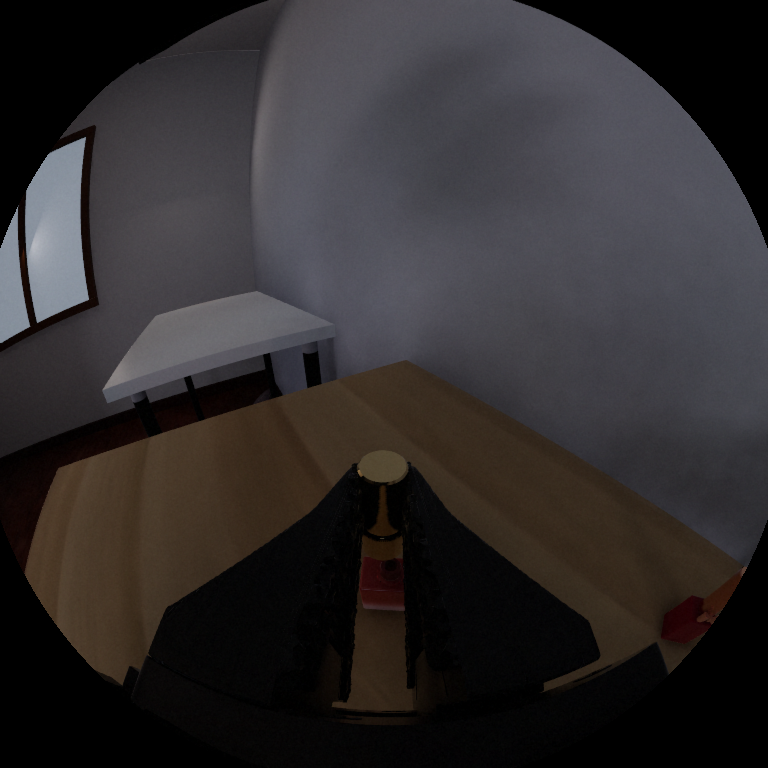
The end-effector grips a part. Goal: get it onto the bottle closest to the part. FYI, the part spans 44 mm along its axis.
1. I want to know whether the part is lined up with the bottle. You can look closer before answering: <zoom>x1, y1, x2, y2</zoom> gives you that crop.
<zoom>340, 490, 490, 640</zoom>
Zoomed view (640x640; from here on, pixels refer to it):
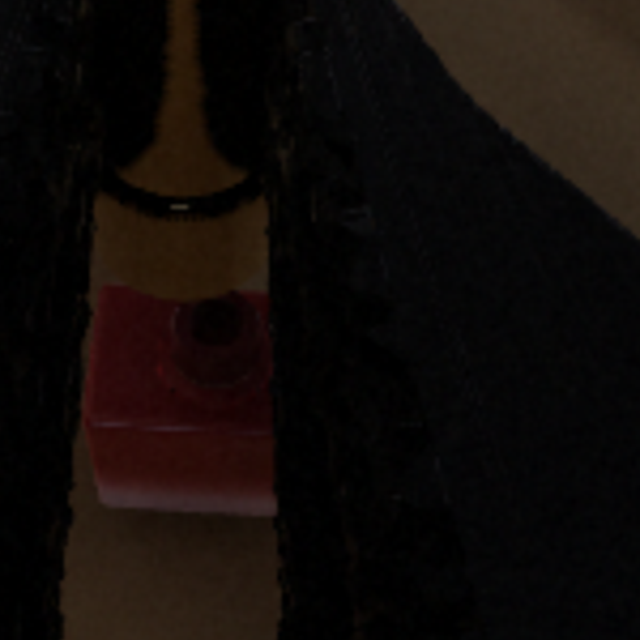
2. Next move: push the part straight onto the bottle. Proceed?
Not yet. Shift the part 3.4 mm right and 5.5 mm away from the camera. Then slide it straight on.
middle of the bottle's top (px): (216, 323)
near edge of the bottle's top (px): (216, 360)
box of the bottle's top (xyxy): [173, 286, 260, 359]
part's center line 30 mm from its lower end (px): (183, 22)
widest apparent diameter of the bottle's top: 87 px
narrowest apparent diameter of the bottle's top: 73 px
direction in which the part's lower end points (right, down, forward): [0.00, 0.89, 0.45]
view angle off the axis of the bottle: 25°
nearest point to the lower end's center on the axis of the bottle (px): (221, 175)
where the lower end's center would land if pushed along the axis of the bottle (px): (186, 363)
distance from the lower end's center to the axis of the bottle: 6.5 mm
